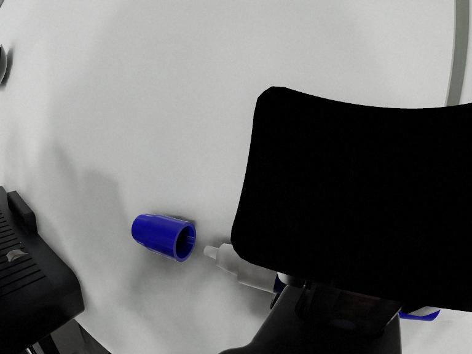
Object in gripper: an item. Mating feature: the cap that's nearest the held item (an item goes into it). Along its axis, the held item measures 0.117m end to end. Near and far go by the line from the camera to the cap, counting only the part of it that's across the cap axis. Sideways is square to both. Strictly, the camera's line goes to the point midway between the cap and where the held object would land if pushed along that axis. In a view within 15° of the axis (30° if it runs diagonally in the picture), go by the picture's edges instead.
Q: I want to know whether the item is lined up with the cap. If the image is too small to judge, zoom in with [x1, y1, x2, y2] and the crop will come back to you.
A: [140, 190, 270, 320]
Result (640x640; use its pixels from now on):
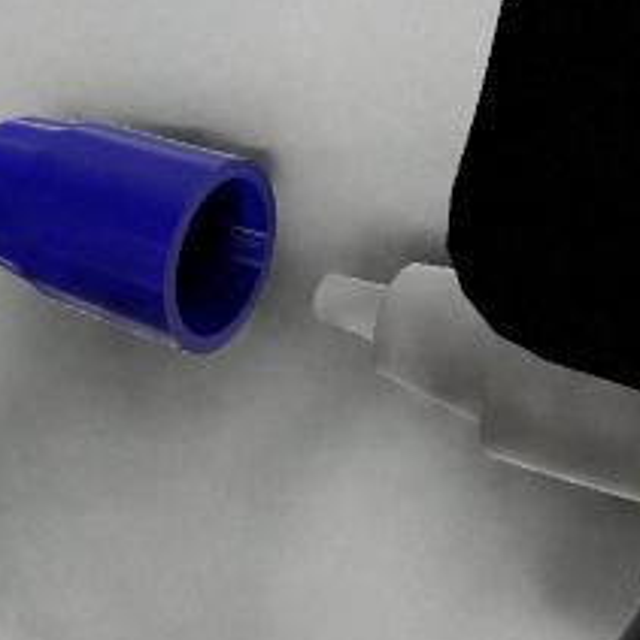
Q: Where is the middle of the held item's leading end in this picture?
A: [325, 295]
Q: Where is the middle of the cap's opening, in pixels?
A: [223, 257]
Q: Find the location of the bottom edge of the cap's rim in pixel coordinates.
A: [200, 336]
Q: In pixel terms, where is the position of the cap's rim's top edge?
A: [247, 178]
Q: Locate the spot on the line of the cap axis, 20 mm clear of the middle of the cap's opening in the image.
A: [428, 316]
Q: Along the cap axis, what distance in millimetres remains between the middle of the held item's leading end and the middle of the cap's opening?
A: 10 mm
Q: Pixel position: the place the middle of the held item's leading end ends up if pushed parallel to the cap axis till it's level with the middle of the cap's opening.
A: [230, 266]
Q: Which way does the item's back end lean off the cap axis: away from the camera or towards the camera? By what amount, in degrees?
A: 0.0°
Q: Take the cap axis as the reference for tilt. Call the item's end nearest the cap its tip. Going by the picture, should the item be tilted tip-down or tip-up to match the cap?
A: tip-down
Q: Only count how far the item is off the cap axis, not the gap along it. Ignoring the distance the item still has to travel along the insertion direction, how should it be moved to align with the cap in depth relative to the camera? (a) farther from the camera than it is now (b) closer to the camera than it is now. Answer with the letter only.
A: b
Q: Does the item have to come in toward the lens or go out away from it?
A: in
